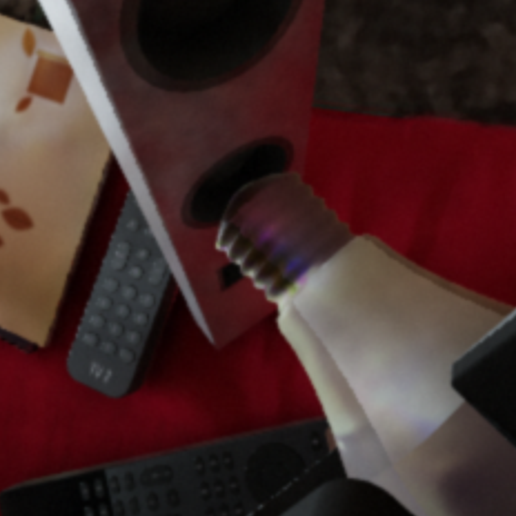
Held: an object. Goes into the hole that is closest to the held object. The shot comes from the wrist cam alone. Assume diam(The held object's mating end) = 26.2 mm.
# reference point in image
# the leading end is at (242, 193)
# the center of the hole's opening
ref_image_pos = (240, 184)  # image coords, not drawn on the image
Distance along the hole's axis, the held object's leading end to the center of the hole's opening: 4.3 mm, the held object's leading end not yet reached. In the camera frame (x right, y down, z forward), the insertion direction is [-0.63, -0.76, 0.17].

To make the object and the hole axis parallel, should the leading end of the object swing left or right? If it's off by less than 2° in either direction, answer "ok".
right
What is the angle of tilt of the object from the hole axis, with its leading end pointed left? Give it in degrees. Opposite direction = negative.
5.3
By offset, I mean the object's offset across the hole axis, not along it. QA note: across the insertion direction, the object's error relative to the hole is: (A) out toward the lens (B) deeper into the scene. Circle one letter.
A
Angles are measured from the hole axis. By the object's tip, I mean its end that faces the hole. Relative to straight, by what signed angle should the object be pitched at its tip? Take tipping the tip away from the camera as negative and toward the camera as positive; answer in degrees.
-7.2°
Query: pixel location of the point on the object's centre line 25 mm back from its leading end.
(314, 268)
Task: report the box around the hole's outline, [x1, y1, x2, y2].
[190, 144, 286, 222]
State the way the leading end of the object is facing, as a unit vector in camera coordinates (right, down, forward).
[-0.70, -0.72, 0.03]
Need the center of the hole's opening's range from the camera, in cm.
13.9 cm
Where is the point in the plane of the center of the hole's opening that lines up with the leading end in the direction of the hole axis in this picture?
(231, 180)
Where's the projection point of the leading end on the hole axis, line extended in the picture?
(250, 197)
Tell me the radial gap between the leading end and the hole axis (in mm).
4.8
